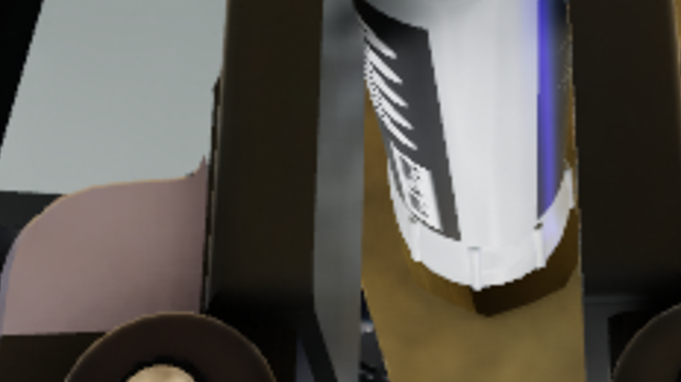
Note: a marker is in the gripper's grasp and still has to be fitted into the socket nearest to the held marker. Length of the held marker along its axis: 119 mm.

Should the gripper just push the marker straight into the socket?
No. Tilt the marker's back end 12 degrees to the left, pivoting on its leading end. Then slide it straight in.
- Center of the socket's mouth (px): (494, 211)
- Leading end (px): (482, 201)
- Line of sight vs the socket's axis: 19 degrees
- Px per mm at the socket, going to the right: 8.7
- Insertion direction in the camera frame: [0.27, 0.31, 0.91]
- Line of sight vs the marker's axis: 14 degrees
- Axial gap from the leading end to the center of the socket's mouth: 7 mm
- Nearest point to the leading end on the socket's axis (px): (480, 197)
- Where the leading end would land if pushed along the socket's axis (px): (496, 215)
